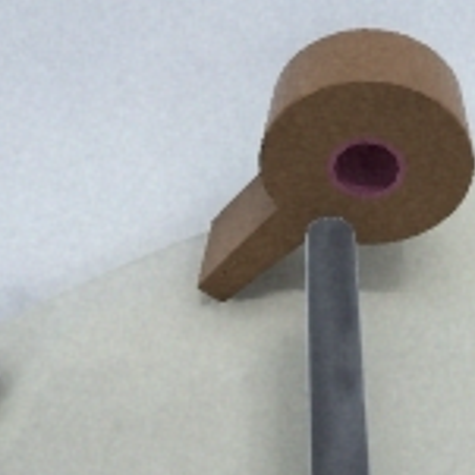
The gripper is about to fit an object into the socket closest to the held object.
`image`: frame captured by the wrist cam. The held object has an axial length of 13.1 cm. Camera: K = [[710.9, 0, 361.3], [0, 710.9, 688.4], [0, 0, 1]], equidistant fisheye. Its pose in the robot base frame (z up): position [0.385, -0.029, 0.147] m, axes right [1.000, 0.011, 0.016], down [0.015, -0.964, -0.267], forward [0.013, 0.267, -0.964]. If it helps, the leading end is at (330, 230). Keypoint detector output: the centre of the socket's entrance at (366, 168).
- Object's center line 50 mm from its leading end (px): (337, 409)
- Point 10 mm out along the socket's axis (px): (366, 190)
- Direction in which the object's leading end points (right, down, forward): [-0.05, -0.99, 0.15]
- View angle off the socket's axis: 33°
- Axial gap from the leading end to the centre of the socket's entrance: 19.8 mm
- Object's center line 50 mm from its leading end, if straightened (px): (320, 392)
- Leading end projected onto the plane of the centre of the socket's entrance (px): (333, 184)

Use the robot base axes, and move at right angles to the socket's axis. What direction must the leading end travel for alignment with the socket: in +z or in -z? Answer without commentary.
+z

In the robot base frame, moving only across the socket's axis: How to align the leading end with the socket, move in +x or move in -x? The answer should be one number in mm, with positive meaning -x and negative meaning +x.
-8.0

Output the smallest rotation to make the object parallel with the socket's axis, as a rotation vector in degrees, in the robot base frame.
[-7, 0, -4]

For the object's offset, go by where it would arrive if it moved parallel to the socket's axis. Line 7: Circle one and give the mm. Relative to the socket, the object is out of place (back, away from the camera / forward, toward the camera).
Back, away from the camera, 5.2 mm

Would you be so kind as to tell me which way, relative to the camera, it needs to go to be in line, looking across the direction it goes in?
Toward the camera

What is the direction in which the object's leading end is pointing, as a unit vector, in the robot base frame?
[-0.06, 0.99, 0.11]

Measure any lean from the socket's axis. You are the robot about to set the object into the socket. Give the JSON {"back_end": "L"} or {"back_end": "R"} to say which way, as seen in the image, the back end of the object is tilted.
{"back_end": "R"}

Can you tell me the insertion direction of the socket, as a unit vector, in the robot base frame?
[0.00, 1.00, 0.00]

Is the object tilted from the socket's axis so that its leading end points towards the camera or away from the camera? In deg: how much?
Towards, 7°

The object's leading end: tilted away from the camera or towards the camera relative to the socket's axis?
Towards
